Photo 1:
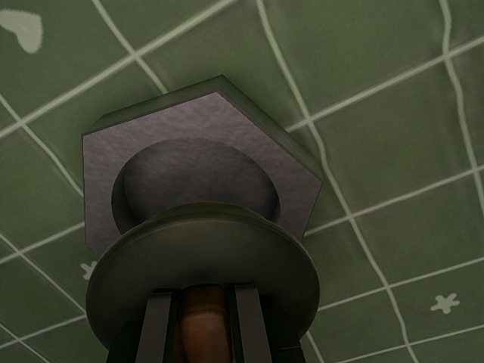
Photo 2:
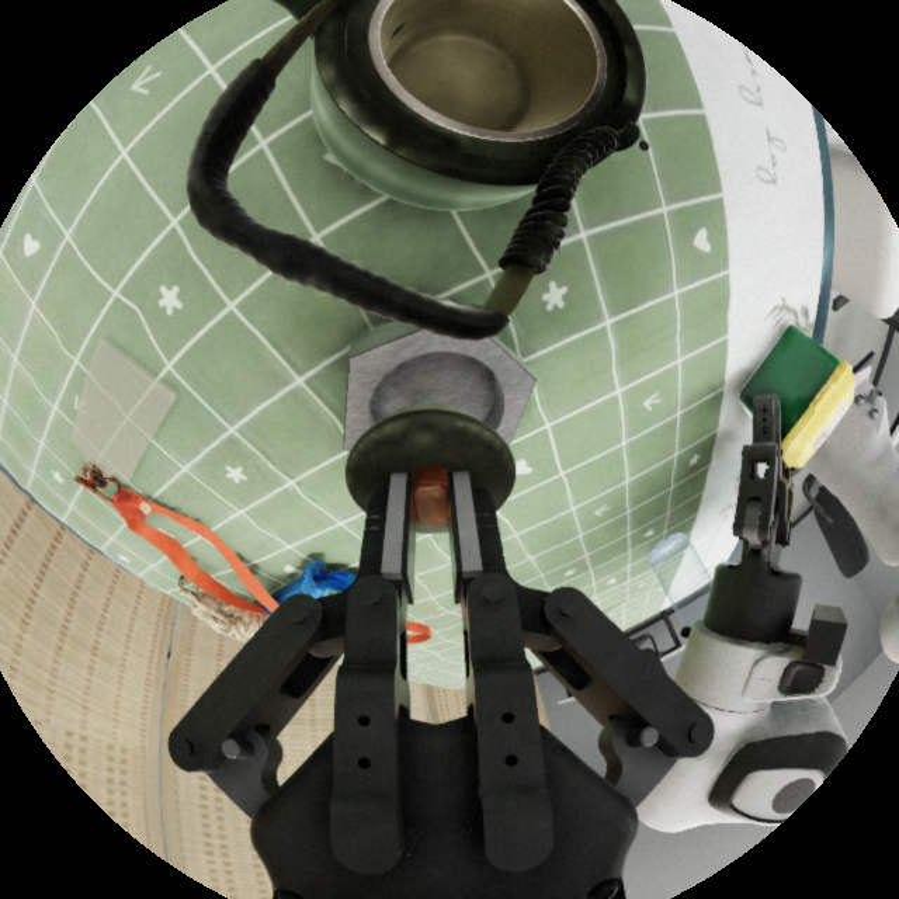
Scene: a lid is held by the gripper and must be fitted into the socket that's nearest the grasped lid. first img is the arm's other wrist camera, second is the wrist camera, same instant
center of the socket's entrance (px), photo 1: [196, 215]
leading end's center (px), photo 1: [206, 272]
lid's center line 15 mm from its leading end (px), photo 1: [207, 315]
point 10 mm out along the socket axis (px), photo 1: [191, 233]
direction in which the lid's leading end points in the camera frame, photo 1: [-0.10, -0.49, 0.87]
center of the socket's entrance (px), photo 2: [437, 414]
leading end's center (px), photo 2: [430, 457]
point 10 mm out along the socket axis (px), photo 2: [441, 428]
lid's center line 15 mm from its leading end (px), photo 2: [430, 487]
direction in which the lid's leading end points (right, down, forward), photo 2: [-0.05, -0.67, 0.75]
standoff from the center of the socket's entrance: 27.0 mm
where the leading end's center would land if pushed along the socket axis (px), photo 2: [421, 415]
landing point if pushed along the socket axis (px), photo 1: [215, 217]

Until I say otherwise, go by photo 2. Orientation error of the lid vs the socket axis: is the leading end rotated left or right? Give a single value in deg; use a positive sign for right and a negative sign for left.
+7.4

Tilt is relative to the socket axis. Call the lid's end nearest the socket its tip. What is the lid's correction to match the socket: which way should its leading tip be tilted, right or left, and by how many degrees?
Left, 7.4 degrees

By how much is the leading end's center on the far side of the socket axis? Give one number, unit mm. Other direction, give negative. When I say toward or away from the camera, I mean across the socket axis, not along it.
-1.8

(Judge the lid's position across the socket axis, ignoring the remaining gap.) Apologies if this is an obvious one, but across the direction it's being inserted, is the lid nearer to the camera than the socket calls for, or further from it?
nearer

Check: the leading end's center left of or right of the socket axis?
left
